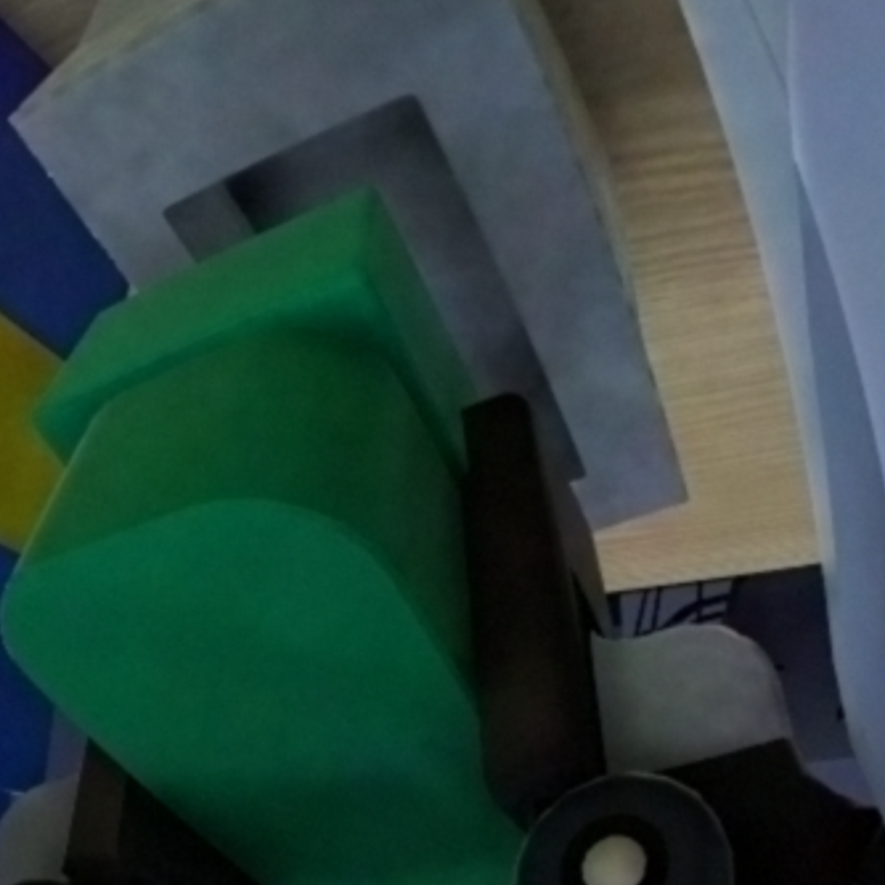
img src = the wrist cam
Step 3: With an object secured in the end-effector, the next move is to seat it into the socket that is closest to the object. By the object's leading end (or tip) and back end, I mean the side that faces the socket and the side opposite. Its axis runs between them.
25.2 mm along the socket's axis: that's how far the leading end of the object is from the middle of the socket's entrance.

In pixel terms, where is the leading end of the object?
[369, 494]
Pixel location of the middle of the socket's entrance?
[401, 356]
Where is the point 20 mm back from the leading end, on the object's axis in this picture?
[358, 630]
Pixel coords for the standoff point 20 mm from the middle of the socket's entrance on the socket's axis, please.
[405, 462]
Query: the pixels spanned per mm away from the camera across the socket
6.1
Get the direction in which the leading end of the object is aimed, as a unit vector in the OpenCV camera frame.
[0.07, -0.60, 0.80]
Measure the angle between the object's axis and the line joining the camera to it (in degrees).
39
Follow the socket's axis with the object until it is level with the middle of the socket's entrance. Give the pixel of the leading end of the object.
[370, 356]
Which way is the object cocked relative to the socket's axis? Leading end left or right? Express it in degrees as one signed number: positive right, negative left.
3
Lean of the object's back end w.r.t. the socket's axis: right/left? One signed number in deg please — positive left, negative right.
3
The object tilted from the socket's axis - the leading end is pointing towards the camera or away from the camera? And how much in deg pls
7° away
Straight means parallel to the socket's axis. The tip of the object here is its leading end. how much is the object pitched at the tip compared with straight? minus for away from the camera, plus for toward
-7°
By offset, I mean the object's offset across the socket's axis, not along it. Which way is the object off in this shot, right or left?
It's off to the left.
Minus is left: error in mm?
-4.0 mm
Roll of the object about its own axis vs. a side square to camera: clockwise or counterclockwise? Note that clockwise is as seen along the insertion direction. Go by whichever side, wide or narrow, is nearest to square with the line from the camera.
counterclockwise
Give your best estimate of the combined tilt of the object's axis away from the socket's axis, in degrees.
8
